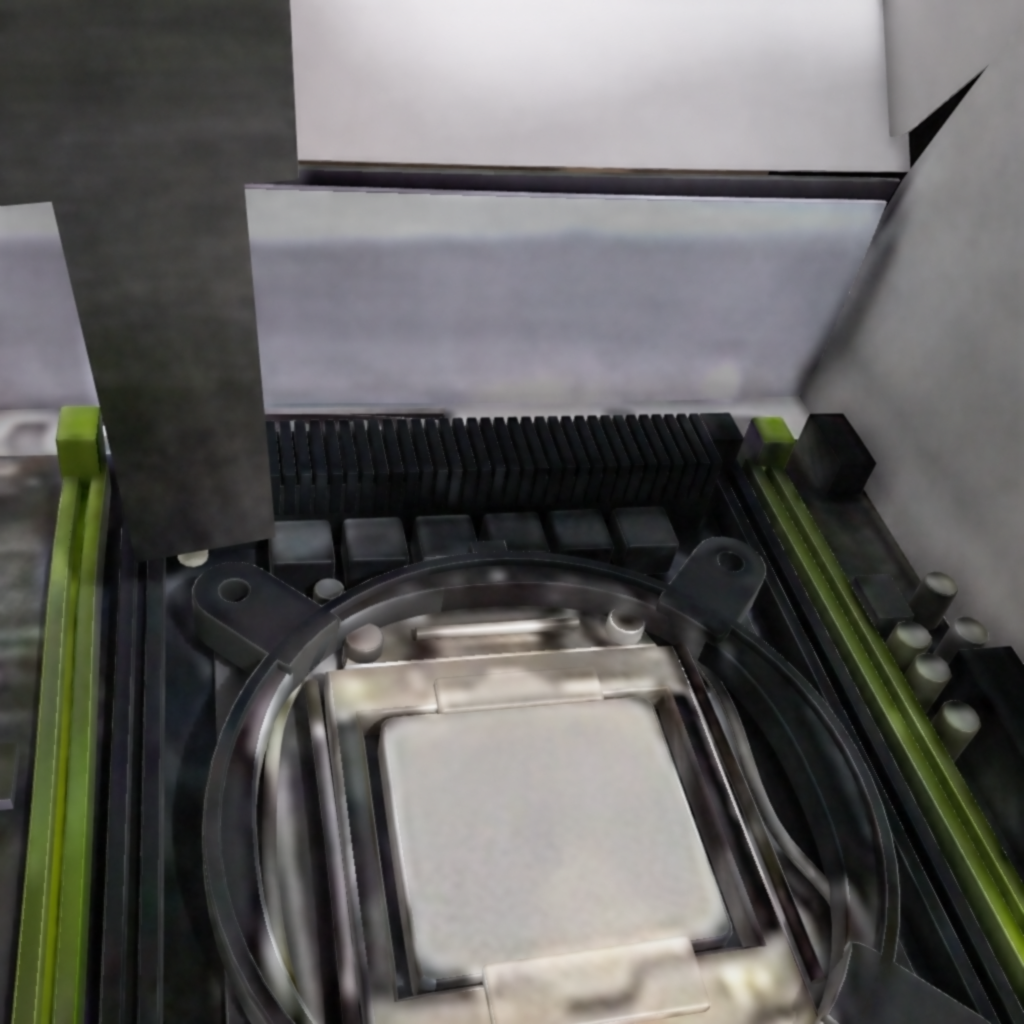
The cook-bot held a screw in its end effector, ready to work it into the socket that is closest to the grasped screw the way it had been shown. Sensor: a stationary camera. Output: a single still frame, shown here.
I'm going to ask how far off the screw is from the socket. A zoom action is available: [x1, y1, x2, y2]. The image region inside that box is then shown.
[130, 500, 310, 680]
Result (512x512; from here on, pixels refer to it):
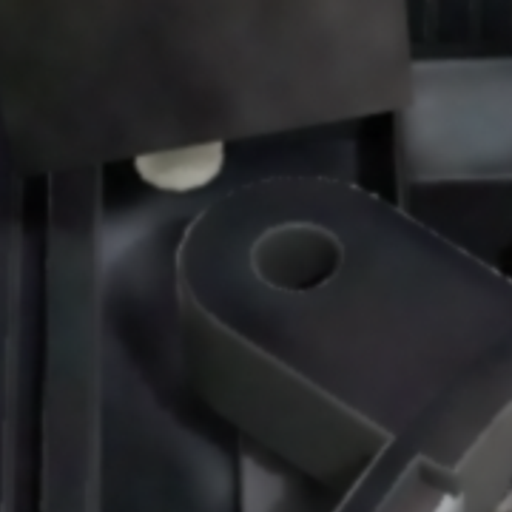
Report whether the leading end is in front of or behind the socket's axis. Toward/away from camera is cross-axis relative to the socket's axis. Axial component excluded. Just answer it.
In front
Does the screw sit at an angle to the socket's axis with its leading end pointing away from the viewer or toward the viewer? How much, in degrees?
0.5° away
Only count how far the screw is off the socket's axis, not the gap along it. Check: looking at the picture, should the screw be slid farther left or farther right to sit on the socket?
Farther right
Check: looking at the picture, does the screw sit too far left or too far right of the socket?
Too far left
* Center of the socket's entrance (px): [297, 256]
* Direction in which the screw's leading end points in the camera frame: [-0.16, 0.71, 0.69]
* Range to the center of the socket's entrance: 16.7 cm
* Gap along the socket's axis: 10 mm
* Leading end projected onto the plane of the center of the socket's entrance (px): [187, 302]
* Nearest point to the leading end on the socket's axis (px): [294, 119]
